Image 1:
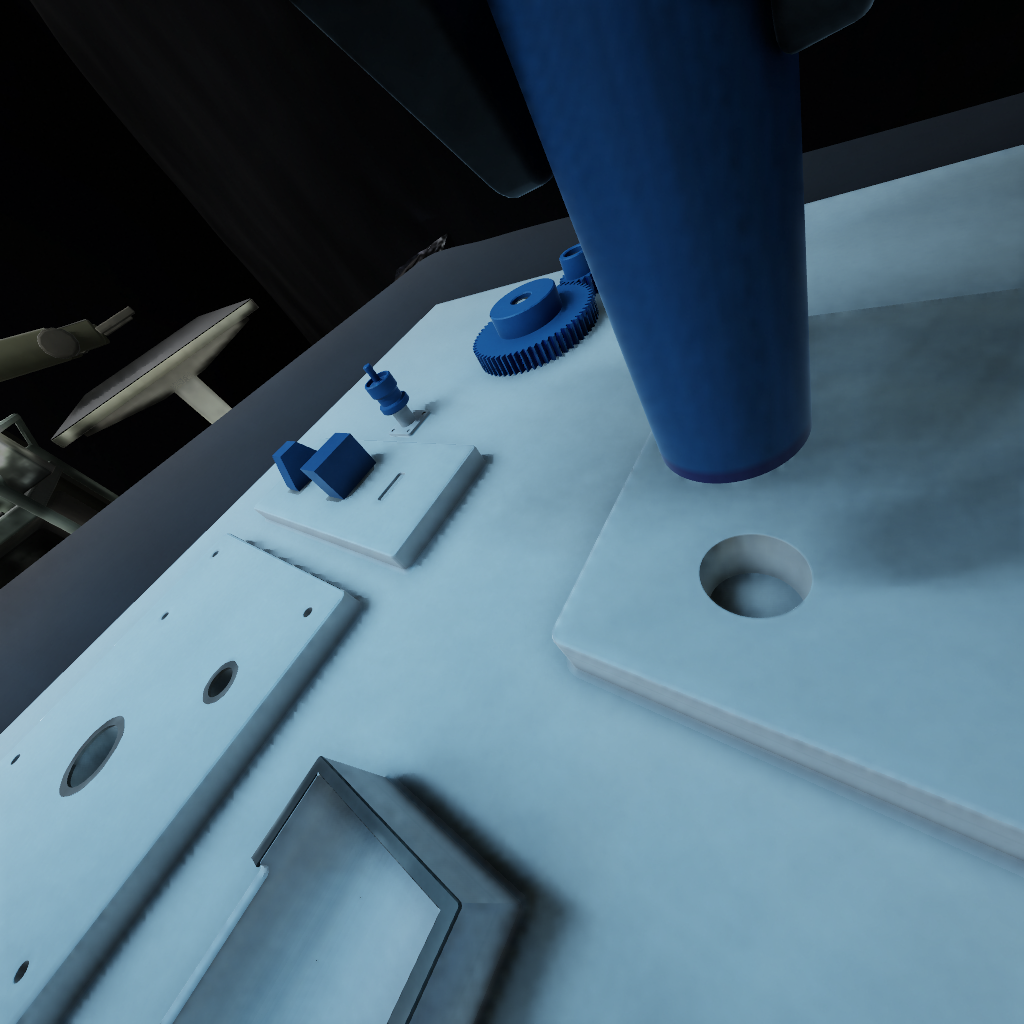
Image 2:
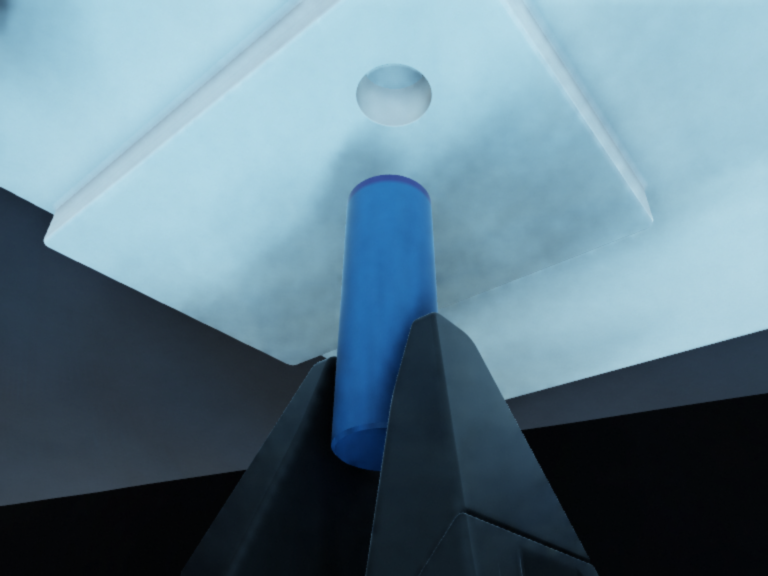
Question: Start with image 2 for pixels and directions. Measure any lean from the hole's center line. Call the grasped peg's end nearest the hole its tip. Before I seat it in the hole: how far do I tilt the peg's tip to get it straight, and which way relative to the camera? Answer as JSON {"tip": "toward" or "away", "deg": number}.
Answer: {"tip": "toward", "deg": 4.6}
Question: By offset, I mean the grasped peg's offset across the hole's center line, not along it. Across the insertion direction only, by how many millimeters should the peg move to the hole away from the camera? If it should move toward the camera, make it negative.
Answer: +2.0 mm
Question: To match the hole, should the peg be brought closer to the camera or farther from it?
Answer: Farther
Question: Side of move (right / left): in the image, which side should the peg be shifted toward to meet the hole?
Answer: Right
